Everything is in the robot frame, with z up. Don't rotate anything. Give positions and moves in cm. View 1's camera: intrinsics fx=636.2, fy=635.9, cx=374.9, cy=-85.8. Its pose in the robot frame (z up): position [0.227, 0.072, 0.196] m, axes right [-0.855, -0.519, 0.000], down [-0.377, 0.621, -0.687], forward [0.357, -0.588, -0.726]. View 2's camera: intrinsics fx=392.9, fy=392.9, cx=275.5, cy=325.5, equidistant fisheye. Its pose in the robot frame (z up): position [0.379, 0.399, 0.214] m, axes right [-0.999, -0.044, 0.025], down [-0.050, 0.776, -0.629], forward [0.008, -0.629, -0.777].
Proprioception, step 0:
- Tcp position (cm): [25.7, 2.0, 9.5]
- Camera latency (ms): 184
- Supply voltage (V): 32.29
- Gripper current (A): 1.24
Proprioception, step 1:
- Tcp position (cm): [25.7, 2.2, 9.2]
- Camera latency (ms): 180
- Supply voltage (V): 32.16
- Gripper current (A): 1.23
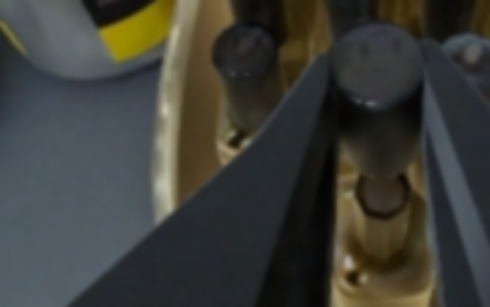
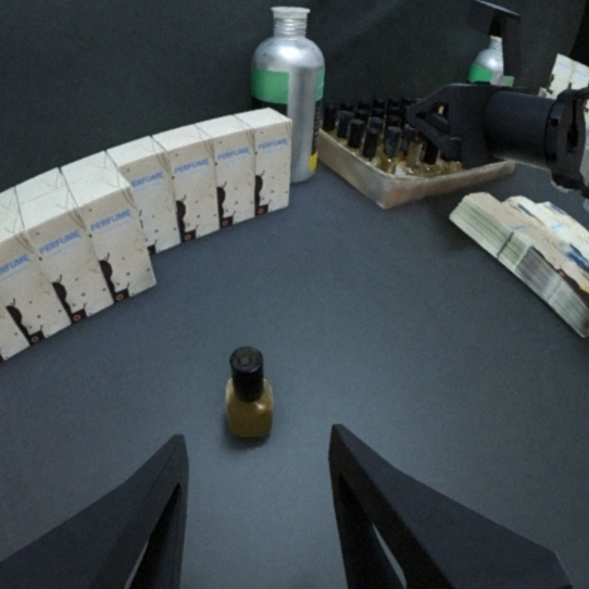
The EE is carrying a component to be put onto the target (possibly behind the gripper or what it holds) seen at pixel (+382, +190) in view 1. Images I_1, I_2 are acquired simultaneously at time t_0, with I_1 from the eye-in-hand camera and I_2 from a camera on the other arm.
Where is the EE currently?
[25.7, 2.2, 9.2]
